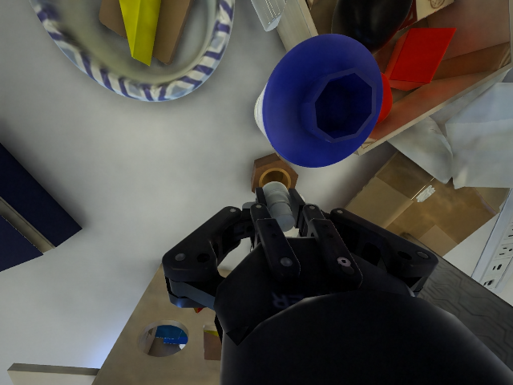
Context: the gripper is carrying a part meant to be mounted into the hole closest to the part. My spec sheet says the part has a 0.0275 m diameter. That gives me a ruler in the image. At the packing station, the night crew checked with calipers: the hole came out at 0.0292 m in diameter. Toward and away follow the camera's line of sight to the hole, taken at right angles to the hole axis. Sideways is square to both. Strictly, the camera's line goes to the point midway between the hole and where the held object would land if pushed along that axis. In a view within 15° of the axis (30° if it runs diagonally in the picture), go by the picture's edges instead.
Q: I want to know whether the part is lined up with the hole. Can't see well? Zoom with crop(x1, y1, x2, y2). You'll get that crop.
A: crop(220, 140, 320, 240)
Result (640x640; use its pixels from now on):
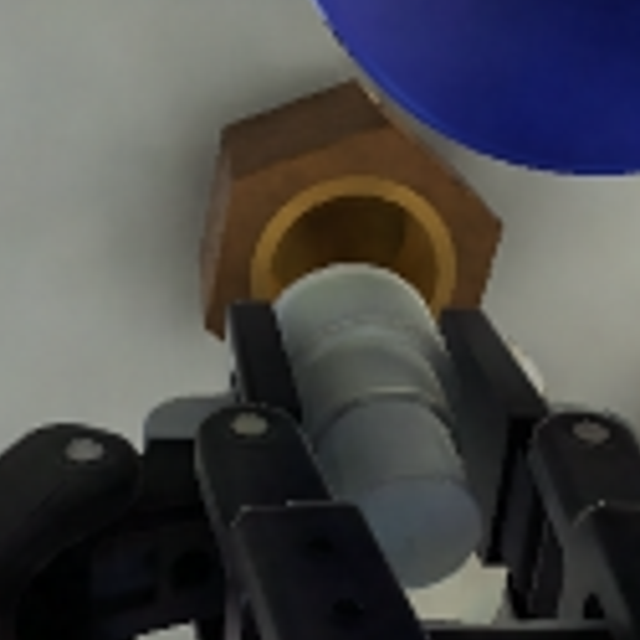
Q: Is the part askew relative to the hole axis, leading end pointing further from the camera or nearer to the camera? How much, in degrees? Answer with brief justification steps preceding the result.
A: Leading end at [345, 346]
30 mm back along its center line: [380, 452]
If it were straight, that would be at [378, 439]
The difference has a component of 12.8 px further from the camera
At about 6.76 px/mm, that's 12.8 / 6.76 = 1.9 mm
Its tail end leans asin(1.9 / 30) = 4° that way, so its leading end points nearer to the camera
Answer: nearer, 4°
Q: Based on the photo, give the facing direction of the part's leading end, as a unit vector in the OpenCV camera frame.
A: [-0.07, -0.45, 0.89]
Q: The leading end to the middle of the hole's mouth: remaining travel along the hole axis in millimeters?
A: 20.8 mm
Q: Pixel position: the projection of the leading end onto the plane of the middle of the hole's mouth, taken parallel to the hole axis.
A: [327, 296]
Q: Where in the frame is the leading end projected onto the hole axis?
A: [373, 325]
